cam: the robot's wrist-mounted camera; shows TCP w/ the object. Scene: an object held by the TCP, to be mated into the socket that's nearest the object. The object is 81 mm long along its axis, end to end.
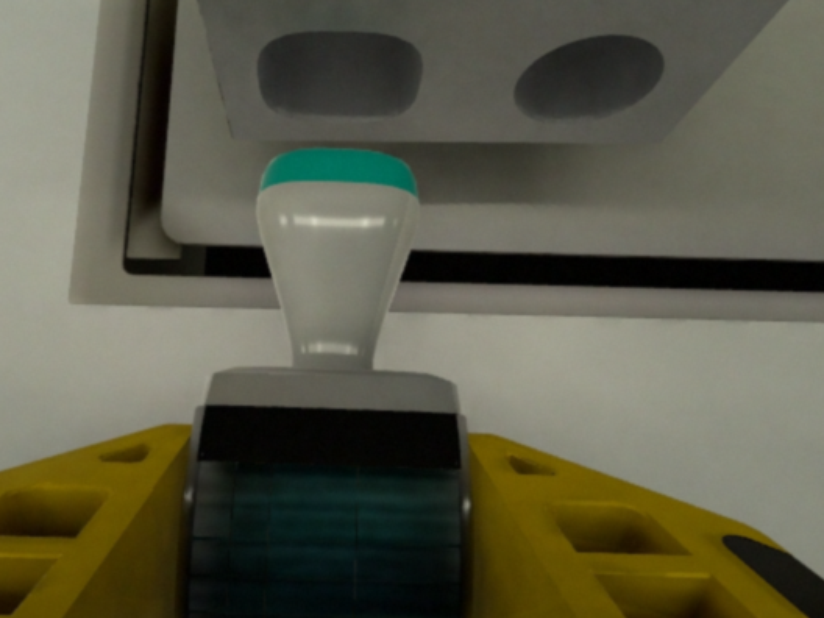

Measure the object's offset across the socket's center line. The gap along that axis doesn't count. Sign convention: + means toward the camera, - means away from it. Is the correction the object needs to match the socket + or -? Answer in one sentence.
The correction is +.
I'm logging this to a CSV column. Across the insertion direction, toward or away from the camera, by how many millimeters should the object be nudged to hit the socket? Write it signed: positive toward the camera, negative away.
1.9
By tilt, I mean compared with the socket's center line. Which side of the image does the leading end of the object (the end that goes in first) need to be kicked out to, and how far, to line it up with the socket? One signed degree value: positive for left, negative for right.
2°
